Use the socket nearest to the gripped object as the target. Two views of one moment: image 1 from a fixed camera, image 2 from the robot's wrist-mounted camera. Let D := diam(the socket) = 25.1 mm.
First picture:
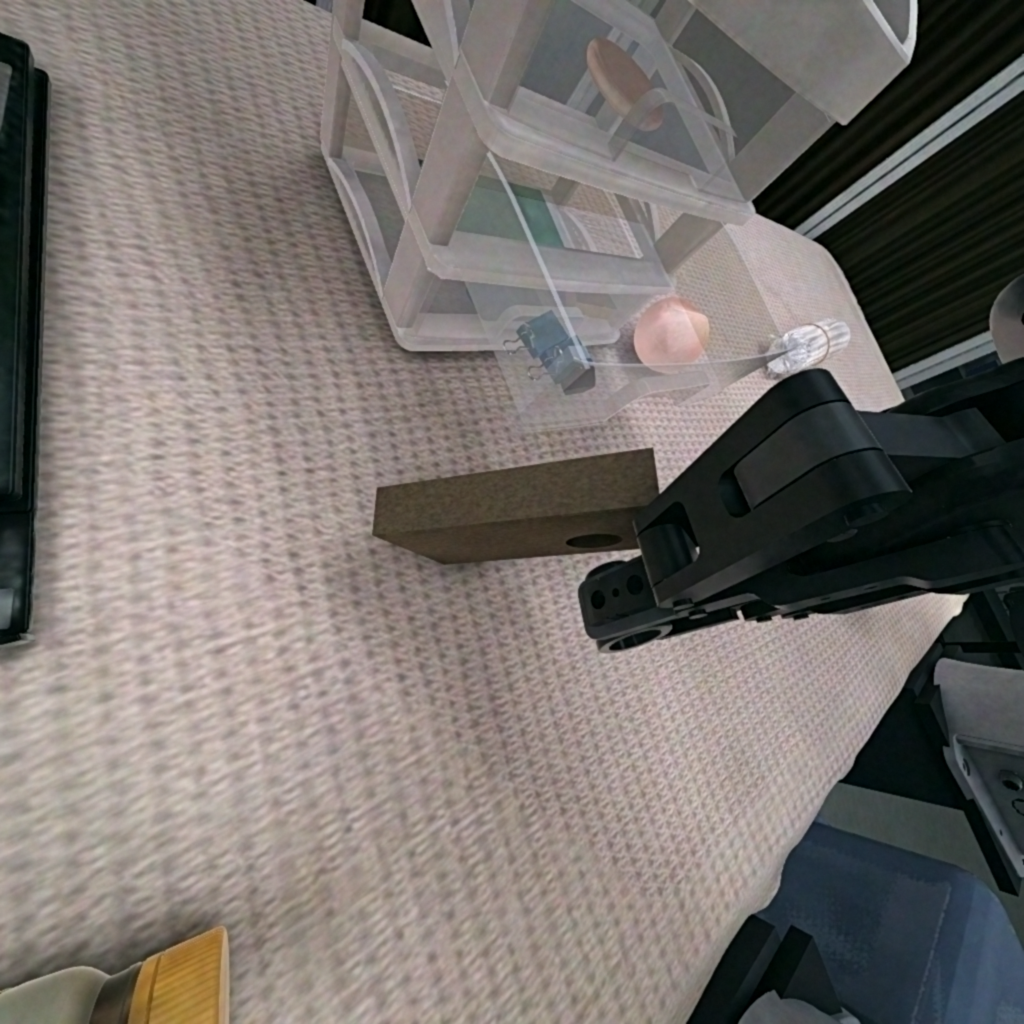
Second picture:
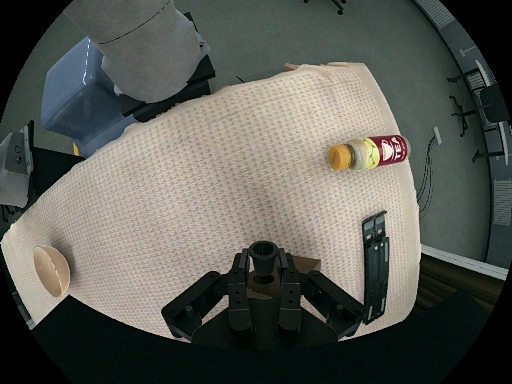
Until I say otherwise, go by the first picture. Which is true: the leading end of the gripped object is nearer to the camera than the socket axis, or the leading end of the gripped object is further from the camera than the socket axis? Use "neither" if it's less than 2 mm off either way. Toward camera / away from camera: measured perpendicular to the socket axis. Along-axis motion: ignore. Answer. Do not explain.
Nearer
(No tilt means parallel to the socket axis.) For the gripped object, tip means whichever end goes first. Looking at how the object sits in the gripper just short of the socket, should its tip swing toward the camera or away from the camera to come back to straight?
Its tip should swing 12° toward the camera.
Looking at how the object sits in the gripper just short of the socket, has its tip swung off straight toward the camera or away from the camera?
Its tip has swung 12° away from the camera.
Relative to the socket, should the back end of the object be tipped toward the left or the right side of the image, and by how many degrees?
Toward the left side, 16 degrees
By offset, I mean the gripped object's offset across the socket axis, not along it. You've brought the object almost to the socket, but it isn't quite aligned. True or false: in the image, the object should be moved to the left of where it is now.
True
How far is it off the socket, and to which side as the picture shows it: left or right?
4.4 mm to the right
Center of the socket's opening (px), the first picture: [593, 541]
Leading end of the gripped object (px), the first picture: [606, 570]
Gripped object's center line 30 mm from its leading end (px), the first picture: [634, 639]
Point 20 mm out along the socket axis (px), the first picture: [597, 586]
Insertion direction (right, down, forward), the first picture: [-0.01, -0.95, 0.32]
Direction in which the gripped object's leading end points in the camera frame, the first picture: [-0.24, -0.81, 0.54]
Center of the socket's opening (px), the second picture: [263, 278]
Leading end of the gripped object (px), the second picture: [263, 270]
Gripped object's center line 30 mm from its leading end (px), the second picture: [263, 249]
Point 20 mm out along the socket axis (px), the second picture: [263, 263]
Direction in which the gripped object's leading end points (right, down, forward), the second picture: [0.04, 0.93, 0.36]
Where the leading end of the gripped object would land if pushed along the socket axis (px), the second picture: [263, 281]
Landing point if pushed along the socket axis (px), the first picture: [603, 538]
